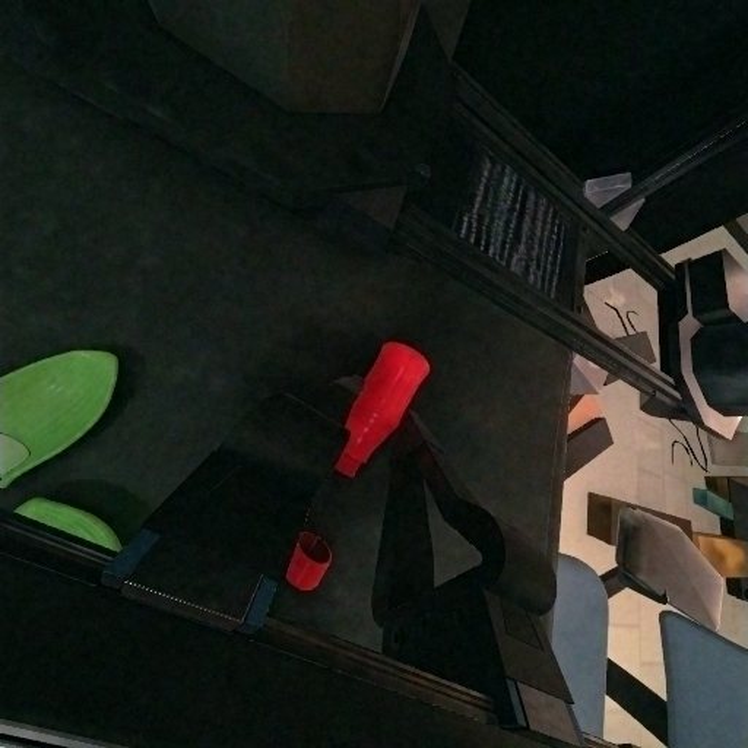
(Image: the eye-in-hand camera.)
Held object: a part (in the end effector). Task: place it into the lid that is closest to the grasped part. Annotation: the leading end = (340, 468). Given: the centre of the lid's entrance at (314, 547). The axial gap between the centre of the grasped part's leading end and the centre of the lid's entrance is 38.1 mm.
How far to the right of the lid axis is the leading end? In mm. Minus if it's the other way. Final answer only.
-9.0
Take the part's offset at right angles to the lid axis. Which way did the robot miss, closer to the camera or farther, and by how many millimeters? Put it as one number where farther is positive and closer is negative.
-3.7 mm
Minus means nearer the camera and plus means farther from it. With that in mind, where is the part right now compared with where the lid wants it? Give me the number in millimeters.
-3.7 mm
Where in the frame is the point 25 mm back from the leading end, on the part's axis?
(366, 425)
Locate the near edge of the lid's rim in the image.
(309, 557)
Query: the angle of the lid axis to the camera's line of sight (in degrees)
62
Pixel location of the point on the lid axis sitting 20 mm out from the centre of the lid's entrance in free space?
(337, 509)
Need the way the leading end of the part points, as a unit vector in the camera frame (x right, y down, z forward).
[-0.52, 0.83, -0.20]
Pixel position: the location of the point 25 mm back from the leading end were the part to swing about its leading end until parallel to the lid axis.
(366, 426)
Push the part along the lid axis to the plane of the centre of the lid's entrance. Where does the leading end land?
(297, 539)
